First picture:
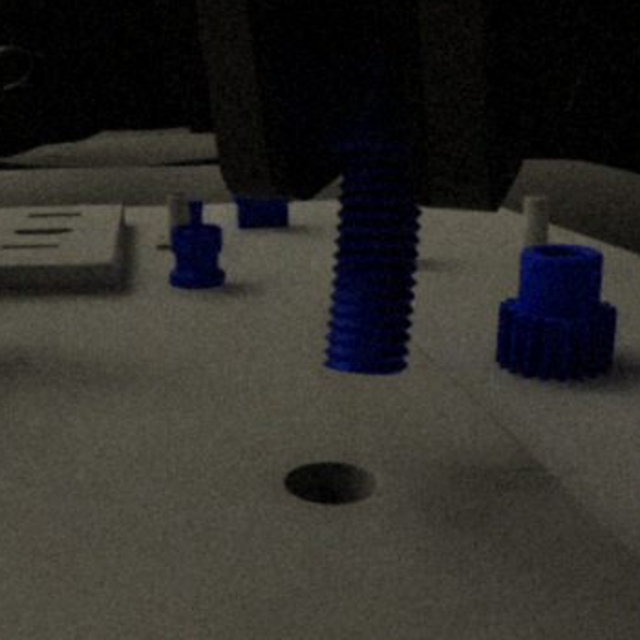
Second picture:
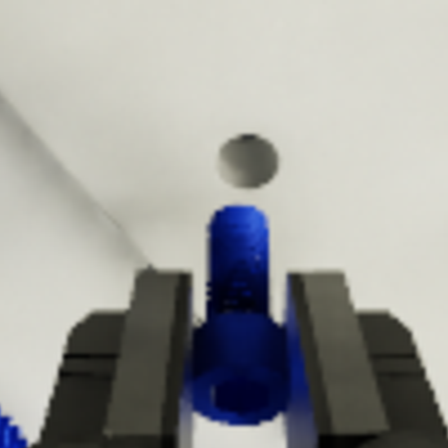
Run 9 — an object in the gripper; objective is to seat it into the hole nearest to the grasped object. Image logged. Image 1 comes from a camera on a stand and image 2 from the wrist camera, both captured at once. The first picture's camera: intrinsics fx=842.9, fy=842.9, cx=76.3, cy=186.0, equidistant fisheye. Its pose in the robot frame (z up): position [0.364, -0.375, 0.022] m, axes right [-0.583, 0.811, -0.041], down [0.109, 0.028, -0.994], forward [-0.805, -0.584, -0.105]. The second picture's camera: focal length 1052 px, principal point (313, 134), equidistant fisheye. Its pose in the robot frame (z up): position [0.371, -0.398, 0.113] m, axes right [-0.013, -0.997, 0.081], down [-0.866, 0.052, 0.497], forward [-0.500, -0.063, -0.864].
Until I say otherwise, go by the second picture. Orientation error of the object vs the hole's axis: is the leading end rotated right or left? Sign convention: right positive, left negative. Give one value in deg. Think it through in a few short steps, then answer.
Leading end at (238, 225)
20 mm back along its center line: (239, 341)
If it were straight, that would be at (241, 320)
The difference has a component of 3.4 px left
At about 8.29 px/mm, that's 3.4 / 8.29 = 0.4 mm
Its tail end leans asin(0.4 / 20) = 1° that way, so its leading end points right
Answer: 1
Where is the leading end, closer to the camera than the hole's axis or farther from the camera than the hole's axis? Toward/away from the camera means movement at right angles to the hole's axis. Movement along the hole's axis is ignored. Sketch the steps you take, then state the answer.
The second picture: leading end at (238, 225), hole at (247, 163)
The first picture: leading end at (364, 367), hole at (331, 481)
Let g be the gap along the axis, d the offset away from the second picture's camera, and s the offset to the right in the second picture
s ≈ -1.6 mm
In the second picture it looks 8.3 mm out along the axis: 0.52 g + 0.85 d + 0.01 s = 8.3
In the first picture it looks 10.8 mm out along the axis: 0.9 g + 0.42 d + 0.14 s = 10.8
Solving: g = 10.8 mm, d = 3.2 mm
Answer: farther
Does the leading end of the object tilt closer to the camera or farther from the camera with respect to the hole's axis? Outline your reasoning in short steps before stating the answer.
If it were straight, the object would be seen about 35° from end-on
It's seen about 45° from end-on
Its tail end leans 45 - 35 = 10° farther from the camera, so its leading end points closer to the camera
Answer: closer
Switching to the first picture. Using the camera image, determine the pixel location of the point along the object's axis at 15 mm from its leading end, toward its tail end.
(379, 208)
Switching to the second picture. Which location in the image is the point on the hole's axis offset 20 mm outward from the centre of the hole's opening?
(251, 245)
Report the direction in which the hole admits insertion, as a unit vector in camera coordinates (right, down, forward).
[-0.08, -0.50, 0.86]
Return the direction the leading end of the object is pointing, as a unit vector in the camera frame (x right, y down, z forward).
[-0.06, -0.65, 0.76]
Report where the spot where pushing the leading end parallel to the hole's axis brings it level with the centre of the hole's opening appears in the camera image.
(236, 182)
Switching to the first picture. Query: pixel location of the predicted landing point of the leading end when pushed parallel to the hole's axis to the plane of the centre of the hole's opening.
(358, 471)
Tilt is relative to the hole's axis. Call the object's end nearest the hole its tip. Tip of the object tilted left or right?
Left
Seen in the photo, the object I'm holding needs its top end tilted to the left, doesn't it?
Yes
